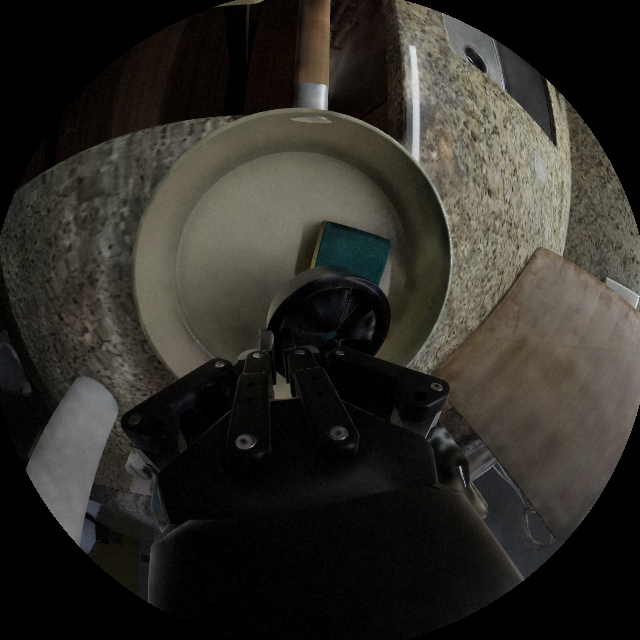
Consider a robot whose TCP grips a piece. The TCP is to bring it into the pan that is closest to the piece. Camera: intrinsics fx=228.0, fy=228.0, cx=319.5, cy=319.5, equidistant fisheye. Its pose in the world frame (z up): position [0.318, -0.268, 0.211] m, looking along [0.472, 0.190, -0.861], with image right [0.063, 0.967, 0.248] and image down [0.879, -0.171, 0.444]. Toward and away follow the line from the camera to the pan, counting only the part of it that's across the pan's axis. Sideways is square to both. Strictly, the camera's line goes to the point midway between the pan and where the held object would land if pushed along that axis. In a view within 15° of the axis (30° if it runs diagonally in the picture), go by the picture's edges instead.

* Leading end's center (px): [323, 317]
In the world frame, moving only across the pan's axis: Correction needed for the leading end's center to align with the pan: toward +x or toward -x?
-x
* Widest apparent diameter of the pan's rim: 320 px
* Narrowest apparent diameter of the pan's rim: 301 px
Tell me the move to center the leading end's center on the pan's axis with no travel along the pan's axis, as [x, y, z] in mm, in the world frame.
[-16.2, -7.1, 0.0]
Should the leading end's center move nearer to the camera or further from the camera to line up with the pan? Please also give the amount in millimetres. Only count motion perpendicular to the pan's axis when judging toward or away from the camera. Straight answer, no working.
Nearer, 18 mm
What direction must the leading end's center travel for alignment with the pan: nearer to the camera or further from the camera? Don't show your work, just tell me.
Nearer
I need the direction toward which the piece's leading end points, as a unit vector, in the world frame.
[-0.03, -0.04, -1.00]
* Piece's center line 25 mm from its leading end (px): [334, 334]
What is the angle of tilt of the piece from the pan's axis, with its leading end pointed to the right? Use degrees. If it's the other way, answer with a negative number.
-1
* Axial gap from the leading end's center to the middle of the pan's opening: 5 mm
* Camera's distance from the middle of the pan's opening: 17.5 cm
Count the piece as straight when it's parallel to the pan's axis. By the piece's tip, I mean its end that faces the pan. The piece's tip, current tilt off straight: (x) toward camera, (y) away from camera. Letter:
x
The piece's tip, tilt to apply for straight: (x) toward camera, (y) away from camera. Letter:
y
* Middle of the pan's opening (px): [311, 297]
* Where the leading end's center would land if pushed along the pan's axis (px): [322, 315]
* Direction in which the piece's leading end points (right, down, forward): [-0.28, -0.47, 0.84]
